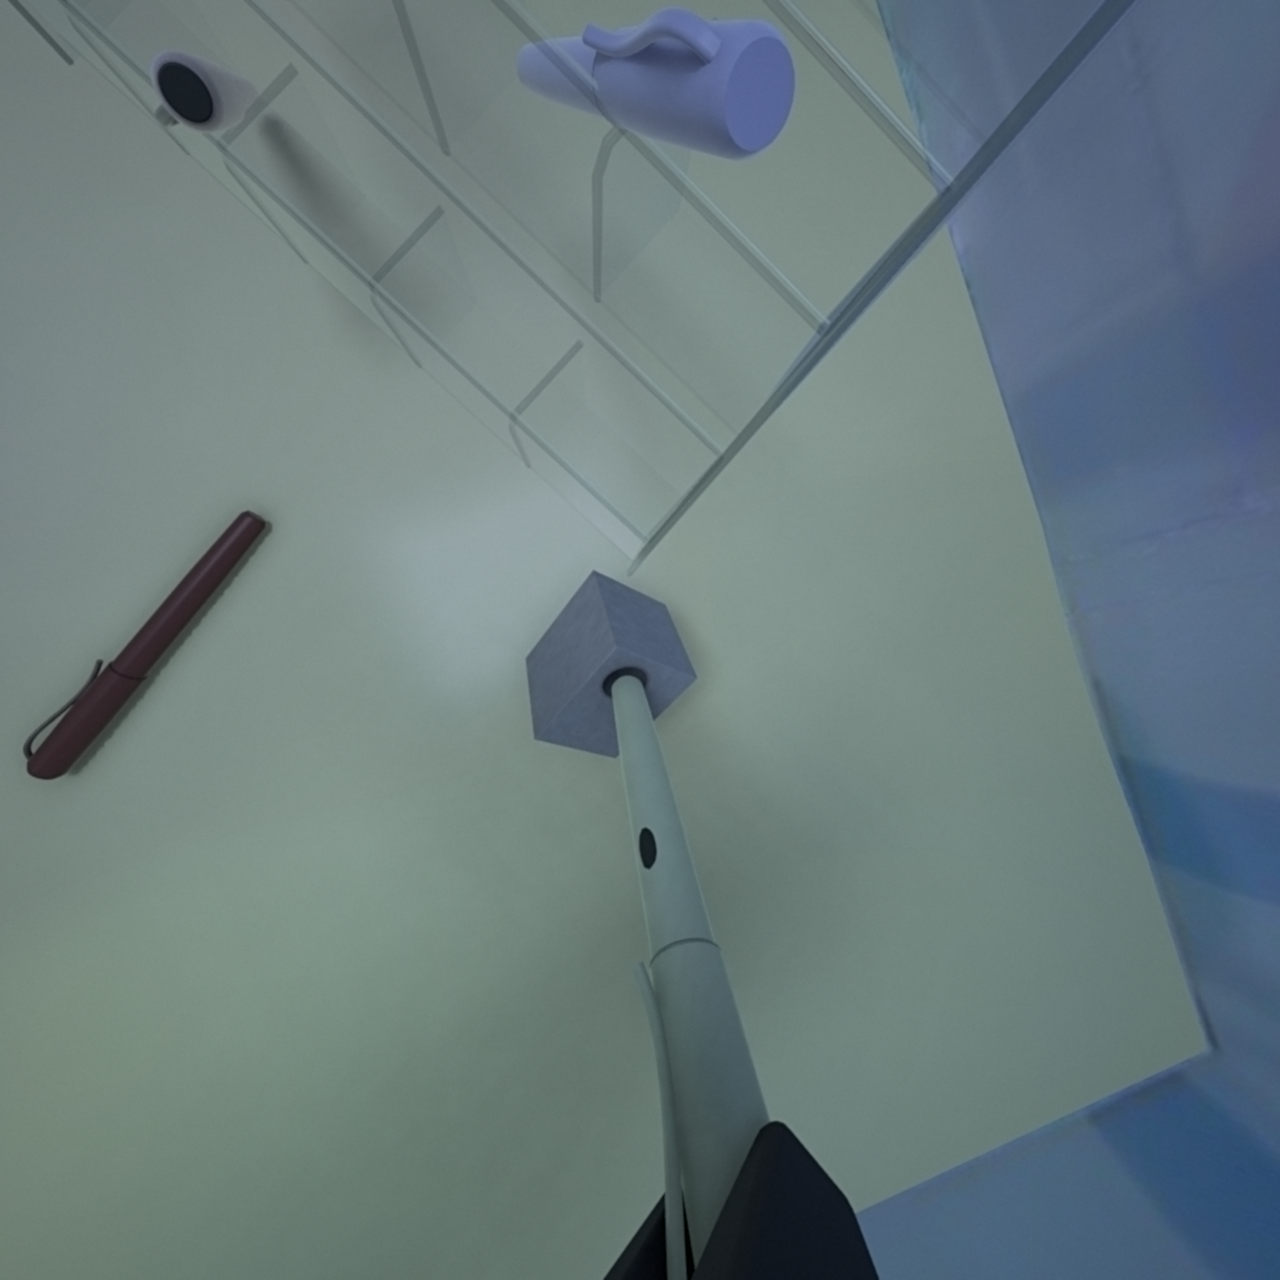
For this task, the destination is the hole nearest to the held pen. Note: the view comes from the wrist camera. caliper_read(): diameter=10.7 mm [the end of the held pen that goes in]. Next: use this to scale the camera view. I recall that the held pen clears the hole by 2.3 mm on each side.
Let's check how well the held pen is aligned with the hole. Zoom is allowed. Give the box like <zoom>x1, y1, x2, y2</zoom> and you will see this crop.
<zoom>540, 640, 700, 800</zoom>
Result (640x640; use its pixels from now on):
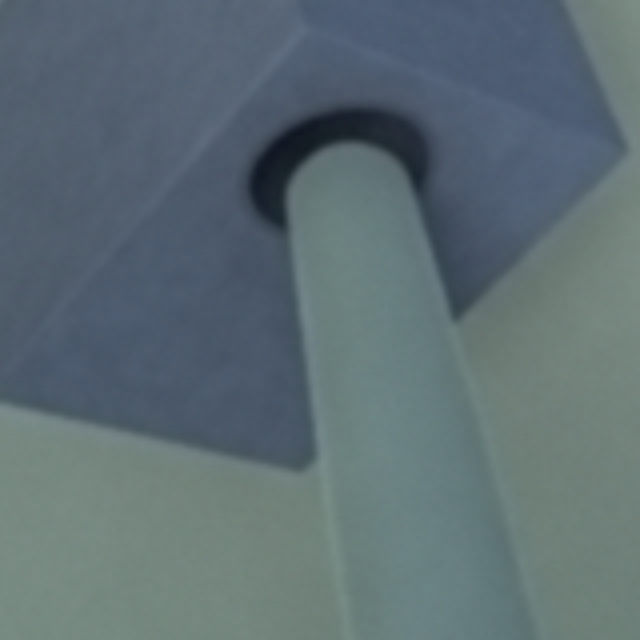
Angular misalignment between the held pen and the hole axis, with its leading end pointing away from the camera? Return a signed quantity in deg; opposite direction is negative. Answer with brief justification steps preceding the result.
Leading end at (345, 181)
30 mm back along its center line: (400, 438)
If it were straight, that would be at (437, 493)
The difference has a component of 53.0 px nearer to the camera
At about 7.78 px/mm, that's 53.0 / 7.78 = 6.8 mm
Its back end leans asin(6.8 / 30) = 13° that way, so its leading end points further from the camera
Answer: 13
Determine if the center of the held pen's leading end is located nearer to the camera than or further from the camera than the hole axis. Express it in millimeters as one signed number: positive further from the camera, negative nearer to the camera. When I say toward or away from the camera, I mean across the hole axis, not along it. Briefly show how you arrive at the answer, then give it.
Leading end at (345, 181), hole at (340, 173)
Gap along the axis ≈ 2.7 mm
Pushed straight in, it lands at (338, 156)
Its miss has a component of 16.4 px nearer to the camera
Scale that way ≈ 7.9 px/mm
Offset = 16.4 / 7.9 = 2.1 mm
Answer: -2.1
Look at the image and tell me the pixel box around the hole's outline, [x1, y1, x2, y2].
[248, 107, 430, 235]
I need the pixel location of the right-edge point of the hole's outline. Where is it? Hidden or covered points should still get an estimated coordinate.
(429, 146)
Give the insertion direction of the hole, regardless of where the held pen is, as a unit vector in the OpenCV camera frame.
[-0.24, -0.67, 0.70]
